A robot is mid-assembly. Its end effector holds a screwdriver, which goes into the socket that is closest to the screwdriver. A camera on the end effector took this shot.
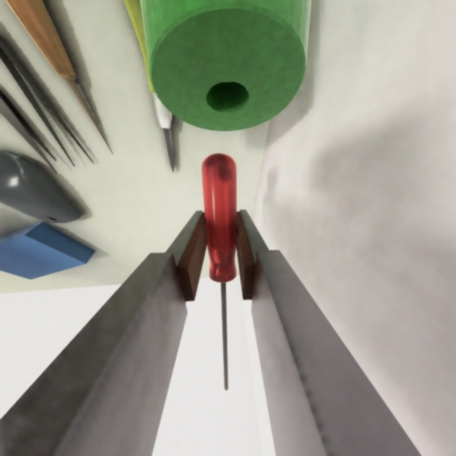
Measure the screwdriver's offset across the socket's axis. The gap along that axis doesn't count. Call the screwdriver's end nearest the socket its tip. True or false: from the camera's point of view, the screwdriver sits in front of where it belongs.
True
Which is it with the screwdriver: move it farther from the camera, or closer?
Move it farther from the camera, 5.3 mm.
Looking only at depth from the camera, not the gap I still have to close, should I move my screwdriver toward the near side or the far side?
Toward the far side.
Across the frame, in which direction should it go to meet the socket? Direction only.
right
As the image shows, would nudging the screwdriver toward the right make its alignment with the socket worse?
No
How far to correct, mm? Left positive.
-5.3 mm
